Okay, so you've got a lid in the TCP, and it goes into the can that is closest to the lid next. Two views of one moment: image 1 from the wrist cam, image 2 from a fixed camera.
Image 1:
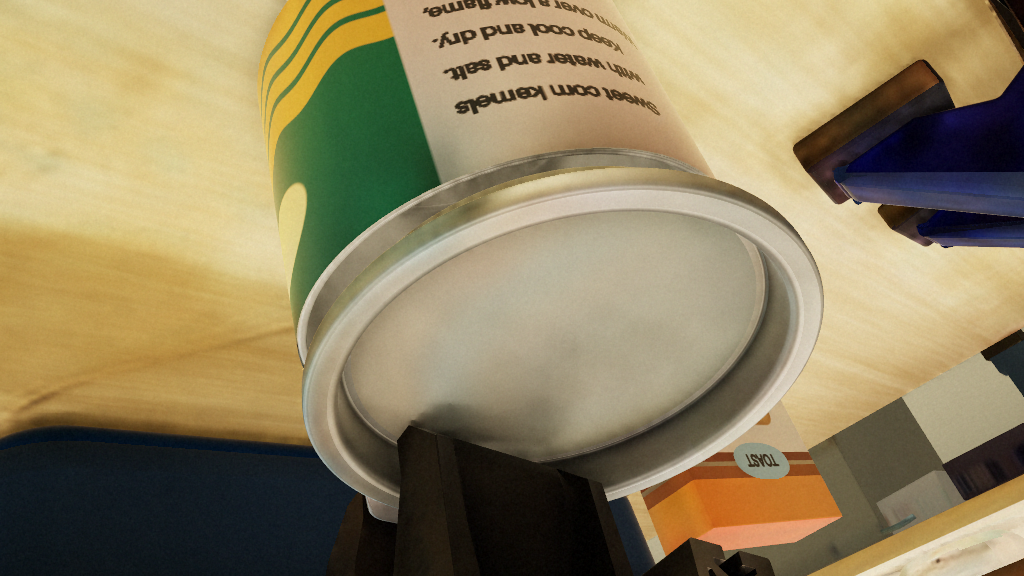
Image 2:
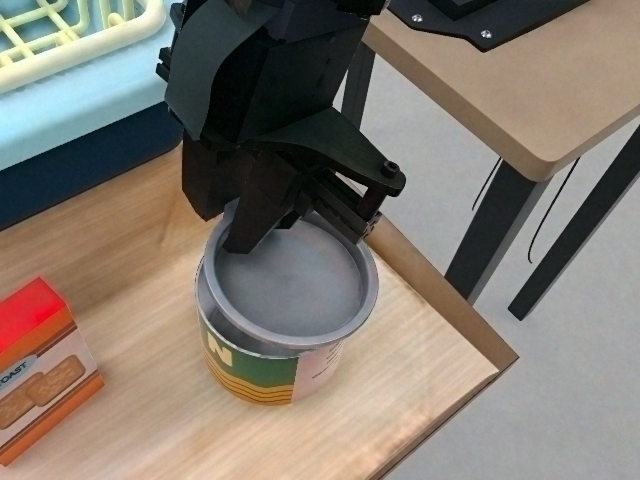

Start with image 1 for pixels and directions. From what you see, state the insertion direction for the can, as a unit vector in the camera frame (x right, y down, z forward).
[-0.28, -0.79, 0.54]
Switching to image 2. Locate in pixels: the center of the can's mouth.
(277, 283)
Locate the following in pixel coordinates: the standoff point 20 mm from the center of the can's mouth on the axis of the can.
(279, 255)
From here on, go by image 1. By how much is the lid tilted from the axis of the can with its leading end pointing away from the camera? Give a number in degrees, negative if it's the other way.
9
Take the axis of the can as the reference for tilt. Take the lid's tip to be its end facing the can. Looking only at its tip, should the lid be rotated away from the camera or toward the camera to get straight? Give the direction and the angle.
Toward the camera, 9°
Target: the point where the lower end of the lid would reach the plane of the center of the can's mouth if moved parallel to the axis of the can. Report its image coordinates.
(538, 290)
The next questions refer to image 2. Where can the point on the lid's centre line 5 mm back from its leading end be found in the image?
(291, 271)
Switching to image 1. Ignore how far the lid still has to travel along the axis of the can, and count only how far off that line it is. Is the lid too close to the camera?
Yes.
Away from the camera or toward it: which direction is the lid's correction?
Away from the camera.
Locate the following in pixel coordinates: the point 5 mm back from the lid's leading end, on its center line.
(564, 367)
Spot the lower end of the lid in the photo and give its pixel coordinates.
(555, 337)
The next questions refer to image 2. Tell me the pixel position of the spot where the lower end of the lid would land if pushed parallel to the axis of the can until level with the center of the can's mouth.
(287, 289)
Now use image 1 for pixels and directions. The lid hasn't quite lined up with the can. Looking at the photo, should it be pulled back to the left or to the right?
It should be pulled back to the left.
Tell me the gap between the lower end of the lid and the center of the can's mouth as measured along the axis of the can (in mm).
8.0
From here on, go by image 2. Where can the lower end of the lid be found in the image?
(289, 278)
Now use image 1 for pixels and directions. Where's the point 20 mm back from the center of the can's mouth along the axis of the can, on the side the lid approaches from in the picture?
(568, 434)
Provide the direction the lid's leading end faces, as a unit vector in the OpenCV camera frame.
[-0.20, -0.72, 0.67]
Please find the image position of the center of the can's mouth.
(524, 311)
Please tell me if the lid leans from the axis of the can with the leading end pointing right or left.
Right
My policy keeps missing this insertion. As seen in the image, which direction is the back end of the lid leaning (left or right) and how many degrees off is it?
Left, 3 degrees
